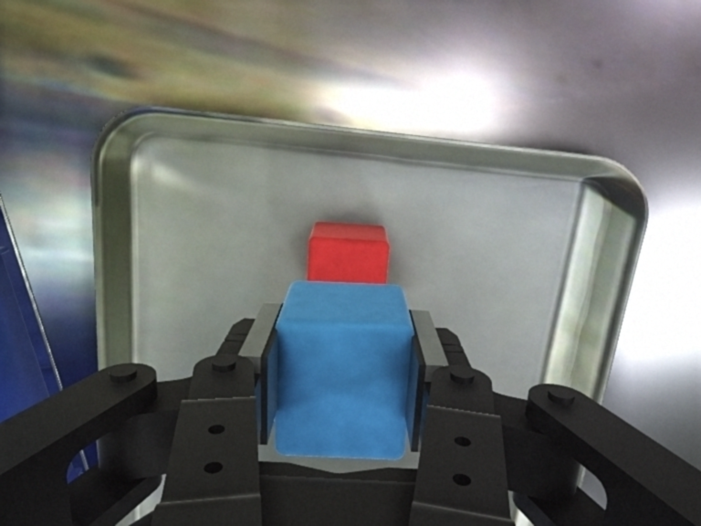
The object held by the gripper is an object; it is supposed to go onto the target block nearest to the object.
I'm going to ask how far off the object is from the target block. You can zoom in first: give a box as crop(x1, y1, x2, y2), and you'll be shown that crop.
crop(210, 140, 490, 420)
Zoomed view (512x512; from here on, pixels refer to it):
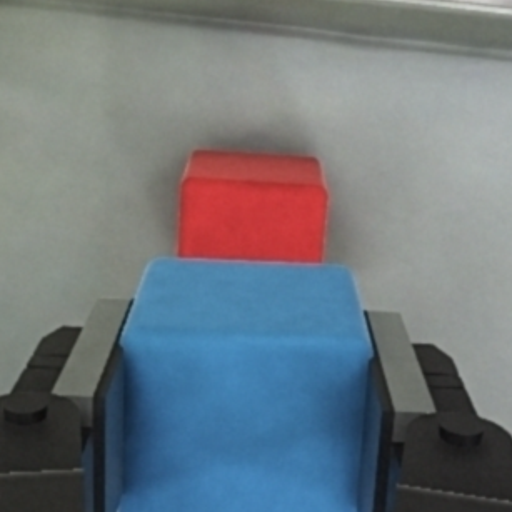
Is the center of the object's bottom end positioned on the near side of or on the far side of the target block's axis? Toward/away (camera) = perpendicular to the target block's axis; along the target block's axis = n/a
Near side
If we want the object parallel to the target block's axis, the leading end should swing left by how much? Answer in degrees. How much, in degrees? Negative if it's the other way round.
0
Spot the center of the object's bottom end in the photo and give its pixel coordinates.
(246, 363)
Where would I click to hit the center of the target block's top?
(249, 262)
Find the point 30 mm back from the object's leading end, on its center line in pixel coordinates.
(242, 449)
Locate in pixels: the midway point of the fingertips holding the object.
(246, 378)
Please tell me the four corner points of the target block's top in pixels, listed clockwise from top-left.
(181, 180), (327, 190), (314, 341), (174, 332)
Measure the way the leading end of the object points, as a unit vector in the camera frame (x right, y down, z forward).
[0.01, -0.28, 0.96]
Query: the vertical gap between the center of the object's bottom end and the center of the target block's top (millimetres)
75 mm
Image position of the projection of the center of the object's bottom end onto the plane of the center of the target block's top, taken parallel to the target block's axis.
(251, 234)
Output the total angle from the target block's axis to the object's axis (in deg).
0 degrees
